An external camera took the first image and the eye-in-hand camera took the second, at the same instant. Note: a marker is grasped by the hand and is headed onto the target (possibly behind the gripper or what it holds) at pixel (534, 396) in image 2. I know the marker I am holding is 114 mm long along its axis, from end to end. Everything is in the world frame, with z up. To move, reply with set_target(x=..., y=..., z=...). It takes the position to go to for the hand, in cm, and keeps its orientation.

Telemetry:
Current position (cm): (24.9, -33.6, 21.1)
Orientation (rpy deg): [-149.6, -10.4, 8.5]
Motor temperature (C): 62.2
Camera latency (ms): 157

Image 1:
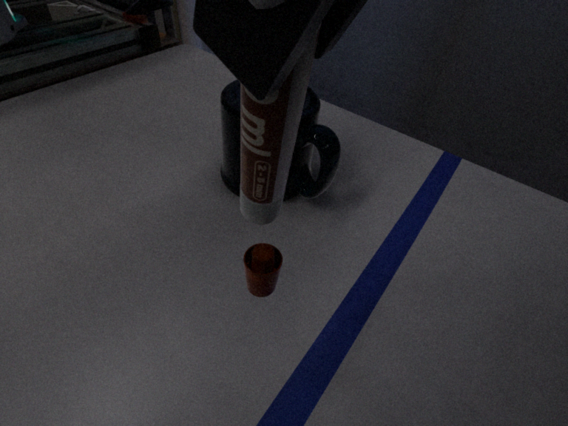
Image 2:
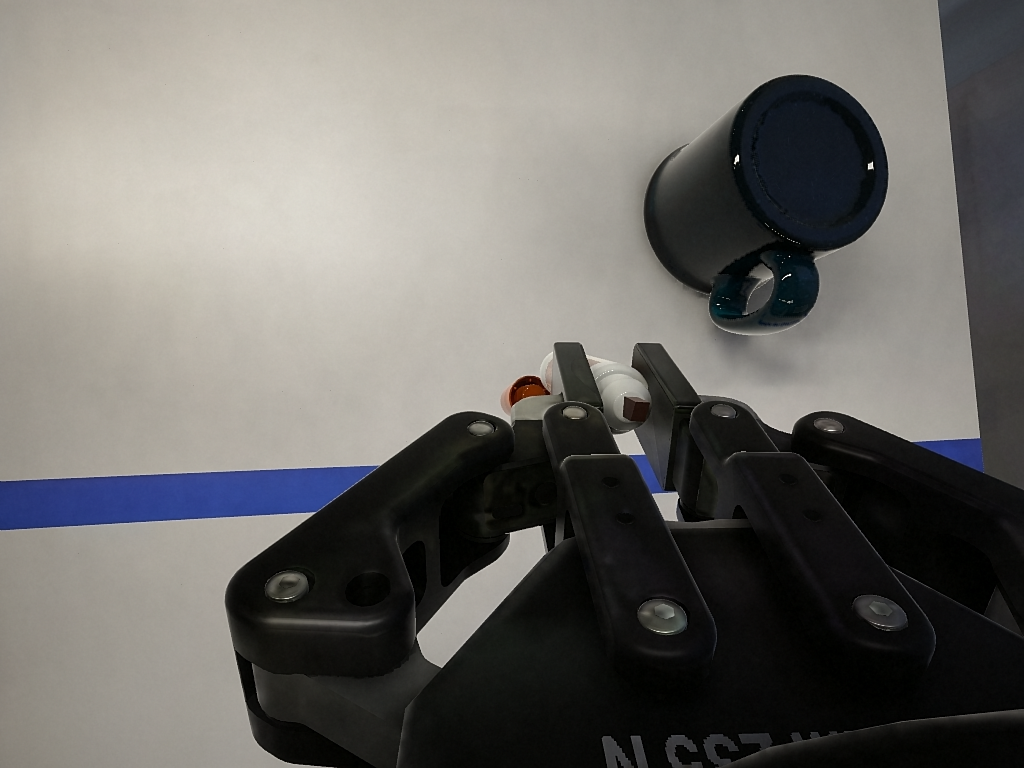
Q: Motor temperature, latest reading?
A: 62.2 C
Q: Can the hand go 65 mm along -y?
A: set_target(x=24.9, y=-40.1, z=21.1)
